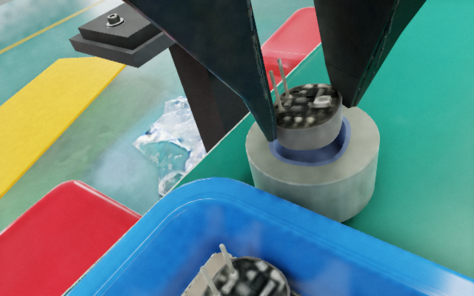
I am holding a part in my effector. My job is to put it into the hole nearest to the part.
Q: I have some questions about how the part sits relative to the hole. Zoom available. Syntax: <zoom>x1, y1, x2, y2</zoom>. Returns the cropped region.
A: <zoom>230, 30, 380, 180</zoom>
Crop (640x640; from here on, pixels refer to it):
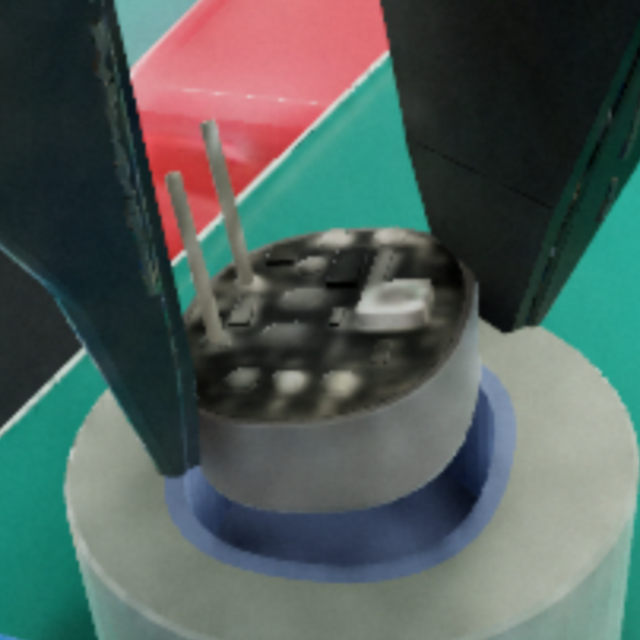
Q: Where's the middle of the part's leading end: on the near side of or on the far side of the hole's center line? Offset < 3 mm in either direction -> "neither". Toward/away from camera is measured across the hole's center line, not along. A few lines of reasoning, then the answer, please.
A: Lower end at (337, 416), hole at (338, 447)
Gap along the axis ≈ 4.1 mm
Pushed straight in, it lands at (340, 451)
Its miss has a component of 4.7 px to the near side
Scale that way ≈ 7.46 px/mm
Offset = 4.7 / 7.46 = 0.6 mm
=> neither
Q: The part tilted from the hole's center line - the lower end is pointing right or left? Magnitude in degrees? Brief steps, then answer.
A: Lower end at (337, 416)
20 mm back along its center line: (295, 218)
If it were straight, that would be at (324, 219)
The difference has a component of 29.3 px left
At about 13.13 px/mm, that's 29.3 / 13.13 = 2.2 mm
Its top leans asin(2.2 / 20) = 6° that way, so its lower end points right
=> right, 6°
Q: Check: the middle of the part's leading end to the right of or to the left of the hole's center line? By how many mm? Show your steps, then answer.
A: Lower end at (337, 416), hole at (338, 447)
Gap along the axis ≈ 4.1 mm
Pushed straight in, it lands at (340, 451)
Its miss has a component of 2.0 px right
Scale that way ≈ 11.53 px/mm
Offset = 2.0 / 11.53 = 0.2 mm
=> right, 0.2 mm
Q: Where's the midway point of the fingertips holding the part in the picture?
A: (370, 411)
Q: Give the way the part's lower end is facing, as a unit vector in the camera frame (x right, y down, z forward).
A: [0.30, 0.74, 0.61]
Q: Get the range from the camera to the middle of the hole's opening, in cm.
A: 13.1 cm
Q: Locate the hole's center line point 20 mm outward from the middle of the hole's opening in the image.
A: (324, 259)
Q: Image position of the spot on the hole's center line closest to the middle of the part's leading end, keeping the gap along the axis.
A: (335, 411)
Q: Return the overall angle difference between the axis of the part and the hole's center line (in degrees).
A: 7°
